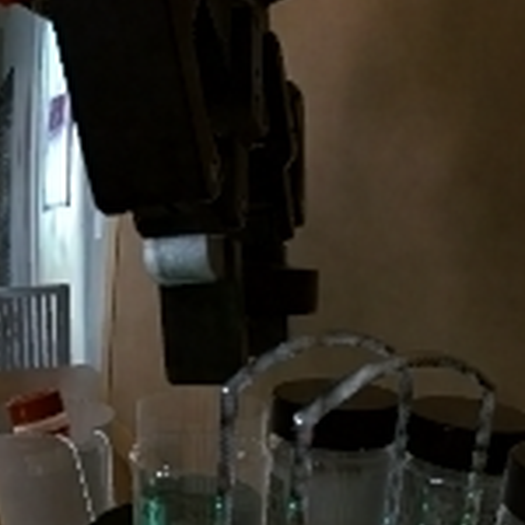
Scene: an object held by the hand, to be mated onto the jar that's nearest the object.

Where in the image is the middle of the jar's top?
[201, 448]
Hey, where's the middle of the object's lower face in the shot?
[242, 306]
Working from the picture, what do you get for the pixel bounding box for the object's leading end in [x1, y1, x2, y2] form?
[166, 299, 318, 316]
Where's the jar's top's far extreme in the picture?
[203, 427]
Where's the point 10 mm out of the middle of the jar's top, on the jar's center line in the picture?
[201, 418]
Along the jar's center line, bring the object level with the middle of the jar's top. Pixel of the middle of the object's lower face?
[237, 450]
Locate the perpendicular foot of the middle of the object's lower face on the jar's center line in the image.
[203, 305]
